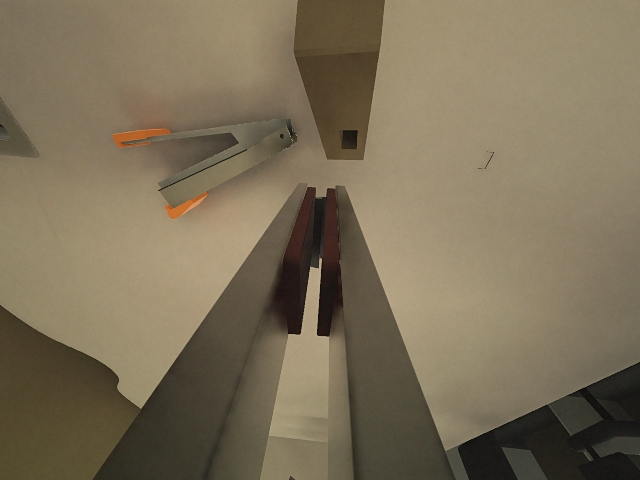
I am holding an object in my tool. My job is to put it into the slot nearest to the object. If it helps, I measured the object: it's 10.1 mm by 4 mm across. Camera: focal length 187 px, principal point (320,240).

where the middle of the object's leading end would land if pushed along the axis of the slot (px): (326,152)
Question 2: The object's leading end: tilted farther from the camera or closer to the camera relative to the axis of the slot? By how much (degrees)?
closer, 16°
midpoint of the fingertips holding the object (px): (319,216)
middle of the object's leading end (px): (322,197)
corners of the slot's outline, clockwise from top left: (339,130), (357,130), (356,149), (341,149)
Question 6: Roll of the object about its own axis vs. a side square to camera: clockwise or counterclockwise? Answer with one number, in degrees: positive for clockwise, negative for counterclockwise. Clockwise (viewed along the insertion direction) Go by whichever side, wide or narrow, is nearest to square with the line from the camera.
-18
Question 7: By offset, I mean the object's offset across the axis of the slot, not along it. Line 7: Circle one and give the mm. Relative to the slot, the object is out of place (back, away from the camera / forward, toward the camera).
Back, away from the camera, 9.2 mm
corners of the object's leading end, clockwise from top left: (312,198), (321,196), (331,197), (323,199)
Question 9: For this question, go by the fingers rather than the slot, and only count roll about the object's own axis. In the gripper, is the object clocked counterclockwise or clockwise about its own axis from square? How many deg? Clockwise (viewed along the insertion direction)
counterclockwise, 17°
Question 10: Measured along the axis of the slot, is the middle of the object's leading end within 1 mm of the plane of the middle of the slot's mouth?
no
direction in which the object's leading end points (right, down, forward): [0.06, -0.95, -0.29]
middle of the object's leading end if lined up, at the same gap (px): (343,193)
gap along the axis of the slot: 16.6 mm
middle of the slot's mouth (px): (348,140)
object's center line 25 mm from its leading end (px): (318,260)
